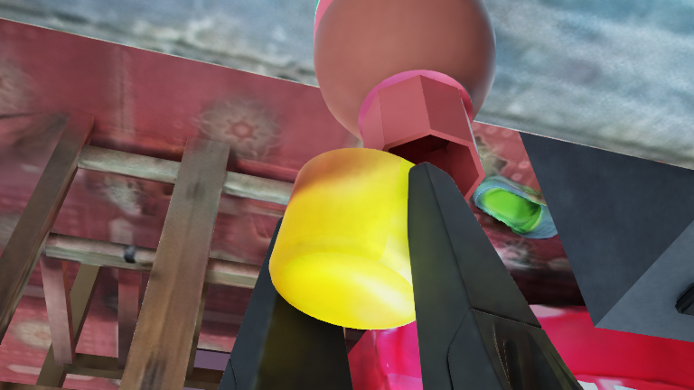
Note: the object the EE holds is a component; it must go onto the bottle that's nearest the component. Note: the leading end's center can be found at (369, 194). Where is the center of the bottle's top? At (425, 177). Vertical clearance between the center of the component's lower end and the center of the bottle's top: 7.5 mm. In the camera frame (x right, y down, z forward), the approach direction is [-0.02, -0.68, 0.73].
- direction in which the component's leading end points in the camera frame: [0.18, -0.76, 0.63]
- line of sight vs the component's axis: 51°
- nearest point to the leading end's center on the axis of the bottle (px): (429, 198)
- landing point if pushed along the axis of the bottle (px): (367, 172)
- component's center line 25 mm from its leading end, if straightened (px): (375, 278)

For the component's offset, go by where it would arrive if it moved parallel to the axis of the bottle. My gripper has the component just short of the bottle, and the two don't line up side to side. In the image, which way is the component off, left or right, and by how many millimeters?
Left, 13.7 mm

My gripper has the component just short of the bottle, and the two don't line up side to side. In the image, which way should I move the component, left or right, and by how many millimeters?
Right, 13.7 mm

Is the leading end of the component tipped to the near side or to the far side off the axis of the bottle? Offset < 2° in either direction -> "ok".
near side

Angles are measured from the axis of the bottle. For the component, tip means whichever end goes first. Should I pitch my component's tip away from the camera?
Yes.

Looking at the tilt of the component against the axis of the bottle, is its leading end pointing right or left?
right

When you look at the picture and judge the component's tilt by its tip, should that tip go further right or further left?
The tip should go further left.

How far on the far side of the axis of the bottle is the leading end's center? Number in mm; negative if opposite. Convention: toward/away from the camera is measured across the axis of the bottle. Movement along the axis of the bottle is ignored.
-3.8

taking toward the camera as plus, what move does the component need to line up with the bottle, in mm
-3.8 mm
